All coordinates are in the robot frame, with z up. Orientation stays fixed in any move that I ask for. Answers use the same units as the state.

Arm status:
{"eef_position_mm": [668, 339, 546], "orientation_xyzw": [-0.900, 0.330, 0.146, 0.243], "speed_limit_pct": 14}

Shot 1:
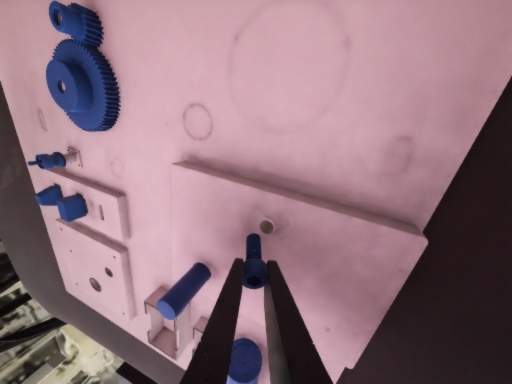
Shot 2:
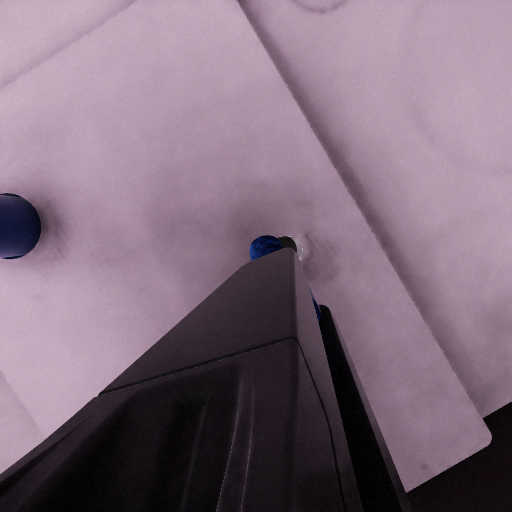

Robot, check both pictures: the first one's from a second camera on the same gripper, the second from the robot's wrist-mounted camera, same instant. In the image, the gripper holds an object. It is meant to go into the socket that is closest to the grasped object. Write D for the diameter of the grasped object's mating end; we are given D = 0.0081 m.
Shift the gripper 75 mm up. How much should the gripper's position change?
[0, 0, 75]
